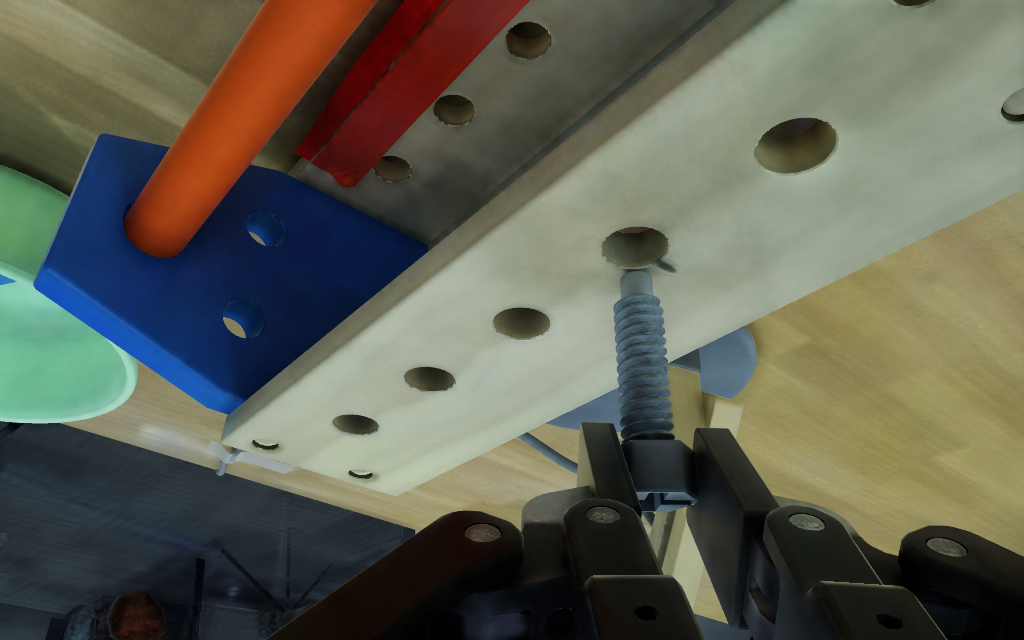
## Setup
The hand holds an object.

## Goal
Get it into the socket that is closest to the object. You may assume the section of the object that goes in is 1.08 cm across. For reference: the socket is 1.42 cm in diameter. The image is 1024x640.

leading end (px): (635, 277)
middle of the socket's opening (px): (635, 248)
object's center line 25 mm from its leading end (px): (643, 379)
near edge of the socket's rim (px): (633, 227)
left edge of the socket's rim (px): (601, 251)
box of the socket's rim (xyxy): [602, 227, 668, 268]
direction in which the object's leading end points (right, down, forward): [0.00, -0.90, 0.44]
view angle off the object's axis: 61 deg
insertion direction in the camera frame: [0.03, -0.84, 0.55]
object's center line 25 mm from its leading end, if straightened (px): (641, 373)
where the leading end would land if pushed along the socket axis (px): (635, 273)
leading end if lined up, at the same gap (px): (635, 252)
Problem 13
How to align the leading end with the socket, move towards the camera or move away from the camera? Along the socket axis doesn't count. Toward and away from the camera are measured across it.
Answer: towards
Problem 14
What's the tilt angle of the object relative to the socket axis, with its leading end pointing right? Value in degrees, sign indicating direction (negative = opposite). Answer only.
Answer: 0
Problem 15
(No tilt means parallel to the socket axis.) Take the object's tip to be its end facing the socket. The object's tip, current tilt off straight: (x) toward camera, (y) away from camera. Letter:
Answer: x
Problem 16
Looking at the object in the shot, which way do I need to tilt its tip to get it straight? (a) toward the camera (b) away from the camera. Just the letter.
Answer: b
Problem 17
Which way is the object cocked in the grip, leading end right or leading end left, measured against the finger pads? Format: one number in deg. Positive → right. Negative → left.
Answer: -1
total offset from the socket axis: 9.2 mm
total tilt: 7 deg
